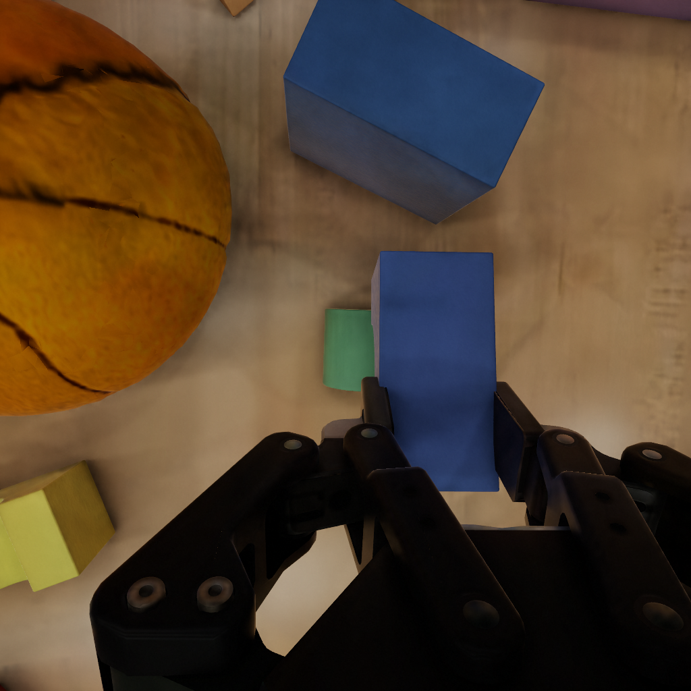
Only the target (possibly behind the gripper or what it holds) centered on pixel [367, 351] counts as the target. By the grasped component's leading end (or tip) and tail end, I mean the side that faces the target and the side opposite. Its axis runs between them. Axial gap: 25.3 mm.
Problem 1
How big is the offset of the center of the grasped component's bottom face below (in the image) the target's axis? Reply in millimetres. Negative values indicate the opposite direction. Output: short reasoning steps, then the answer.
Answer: Leading end at (418, 374), target at (367, 351)
Gap along the axis ≈ 25.3 mm
Pushed straight on, it lands at (405, 366)
Its miss has a component of 15.5 px toward the bottom of the picture
Scale that way ≈ 2.29 px/mm
Offset = 15.5 / 2.29 = 6.8 mm
Answer: 6.8
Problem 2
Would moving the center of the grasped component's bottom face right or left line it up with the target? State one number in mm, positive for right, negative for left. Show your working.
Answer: Leading end at (418, 374), target at (367, 351)
Gap along the axis ≈ 25.3 mm
Pushed straight on, it lands at (405, 366)
Its miss has a component of 38.1 px right
Scale that way ≈ 2.29 px/mm
Offset = 38.1 / 2.29 = 16.6 mm
Answer: -16.6
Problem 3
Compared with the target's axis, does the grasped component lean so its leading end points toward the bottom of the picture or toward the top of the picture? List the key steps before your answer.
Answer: Leading end at (418, 374)
30 mm back along its center line: (433, 370)
If it were straight, that would be at (438, 387)
The difference has a component of 16.8 px toward the top of the picture
At about 3.04 px/mm, that's 16.8 / 3.04 = 5.5 mm
Its tail end leans asin(5.5 / 30) = 11° that way, so its leading end points toward the bottom of the picture
Answer: down
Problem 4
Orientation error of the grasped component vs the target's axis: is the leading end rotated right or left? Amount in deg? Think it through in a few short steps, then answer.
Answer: Leading end at (418, 374)
30 mm back along its center line: (433, 370)
If it were straight, that would be at (438, 387)
The difference has a component of 4.1 px left
At about 3.02 px/mm, that's 4.1 / 3.02 = 1.4 mm
Its tail end leans asin(1.4 / 30) = 3° that way, so its leading end points right
Answer: right, 3°
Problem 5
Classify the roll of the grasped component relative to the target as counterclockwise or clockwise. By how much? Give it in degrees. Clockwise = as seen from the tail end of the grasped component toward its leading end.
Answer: 0°
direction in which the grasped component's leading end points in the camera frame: [-0.03, 0.11, 0.99]
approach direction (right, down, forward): [-0.07, -0.08, 0.99]
